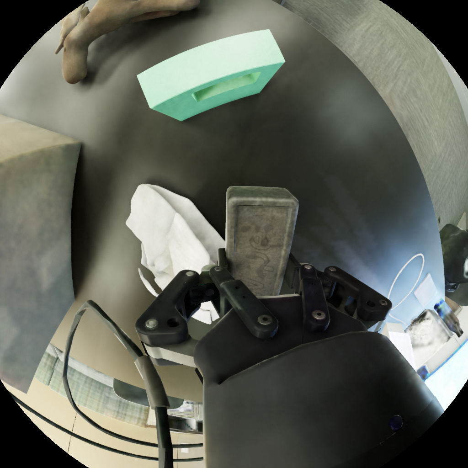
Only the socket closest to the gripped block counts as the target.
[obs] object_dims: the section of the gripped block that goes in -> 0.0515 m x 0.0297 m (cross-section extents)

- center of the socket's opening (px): [226, 86]
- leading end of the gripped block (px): [261, 190]
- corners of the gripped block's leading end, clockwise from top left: [228, 184], [286, 187], [298, 197], [230, 195]
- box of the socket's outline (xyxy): [190, 70, 261, 102]
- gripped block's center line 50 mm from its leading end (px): [256, 248]
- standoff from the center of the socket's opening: 86 mm
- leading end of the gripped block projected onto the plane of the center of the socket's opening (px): [219, 79]

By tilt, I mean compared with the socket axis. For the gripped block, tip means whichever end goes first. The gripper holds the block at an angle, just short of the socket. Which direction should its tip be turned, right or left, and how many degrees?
Left, 22.5 degrees

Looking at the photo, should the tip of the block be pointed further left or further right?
It should be pointed further left.

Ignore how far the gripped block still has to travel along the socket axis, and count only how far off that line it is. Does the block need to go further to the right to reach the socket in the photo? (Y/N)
Y

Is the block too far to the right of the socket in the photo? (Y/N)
N

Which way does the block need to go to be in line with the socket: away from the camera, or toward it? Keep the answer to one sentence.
It needs to go away from the camera.

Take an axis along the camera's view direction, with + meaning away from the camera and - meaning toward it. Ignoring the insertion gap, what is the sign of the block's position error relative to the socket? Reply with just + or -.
-

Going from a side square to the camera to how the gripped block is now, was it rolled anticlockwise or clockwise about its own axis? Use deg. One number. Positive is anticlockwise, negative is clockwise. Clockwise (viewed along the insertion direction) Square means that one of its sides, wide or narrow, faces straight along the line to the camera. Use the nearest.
-12.5

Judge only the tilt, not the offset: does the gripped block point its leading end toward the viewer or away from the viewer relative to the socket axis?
away

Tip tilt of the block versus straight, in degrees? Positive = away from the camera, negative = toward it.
+1.8°
